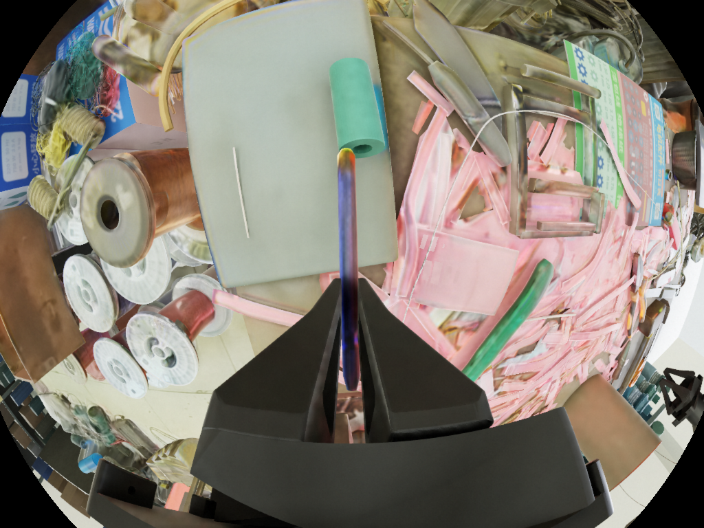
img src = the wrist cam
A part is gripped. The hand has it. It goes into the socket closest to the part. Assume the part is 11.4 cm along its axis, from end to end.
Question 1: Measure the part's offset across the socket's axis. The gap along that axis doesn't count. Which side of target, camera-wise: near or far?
Near.
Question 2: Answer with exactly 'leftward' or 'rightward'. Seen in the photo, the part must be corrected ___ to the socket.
rightward
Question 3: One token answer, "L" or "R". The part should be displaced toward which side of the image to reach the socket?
R
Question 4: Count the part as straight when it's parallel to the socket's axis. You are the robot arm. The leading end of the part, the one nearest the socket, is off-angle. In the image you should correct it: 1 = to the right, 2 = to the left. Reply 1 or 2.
2
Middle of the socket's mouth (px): [362, 149]
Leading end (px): [346, 150]
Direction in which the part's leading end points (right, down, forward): [-0.02, -1.00, 0.00]
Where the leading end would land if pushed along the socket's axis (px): [345, 148]
